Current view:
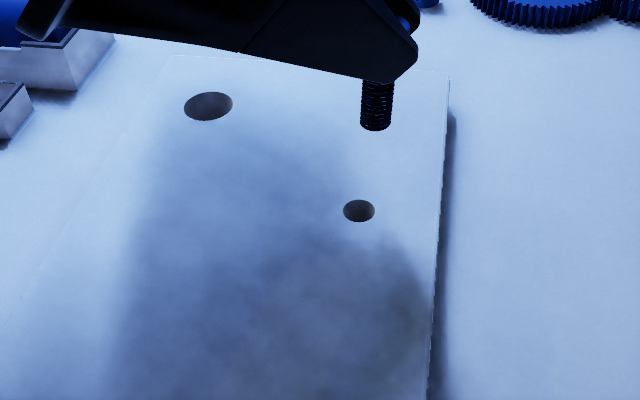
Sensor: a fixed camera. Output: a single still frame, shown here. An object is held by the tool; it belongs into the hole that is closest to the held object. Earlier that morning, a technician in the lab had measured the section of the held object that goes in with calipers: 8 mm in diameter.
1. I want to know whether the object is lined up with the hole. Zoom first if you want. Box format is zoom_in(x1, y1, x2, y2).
zoom_in(270, 40, 510, 280)
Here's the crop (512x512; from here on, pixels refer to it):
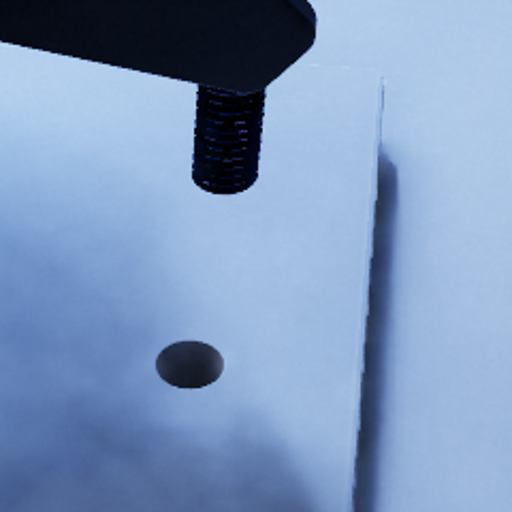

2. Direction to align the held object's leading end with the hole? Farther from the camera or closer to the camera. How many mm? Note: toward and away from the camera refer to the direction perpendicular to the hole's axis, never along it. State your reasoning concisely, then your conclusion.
Bottom at (224, 176), hole at (190, 363)
Gap along the axis ≈ 28.3 mm
Pushed straight in, it lands at (221, 343)
Its miss has a component of 20.9 px farther from the camera
Scale that way ≈ 5.18 px/mm
Offset = 20.9 / 5.18 = 4.0 mm
Final answer: 4.0 mm closer
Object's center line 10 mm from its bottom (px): (230, 107)
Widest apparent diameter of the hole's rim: 67 px
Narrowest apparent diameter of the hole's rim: 47 px
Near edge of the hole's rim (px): (189, 388)
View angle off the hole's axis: 45°
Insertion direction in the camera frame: [0.04, 0.72, 0.69]
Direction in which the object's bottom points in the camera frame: [-0.01, 0.72, 0.69]
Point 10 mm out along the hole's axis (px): (190, 308)
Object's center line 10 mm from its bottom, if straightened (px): (225, 108)
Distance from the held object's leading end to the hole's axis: 5.8 mm
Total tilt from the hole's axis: 3°
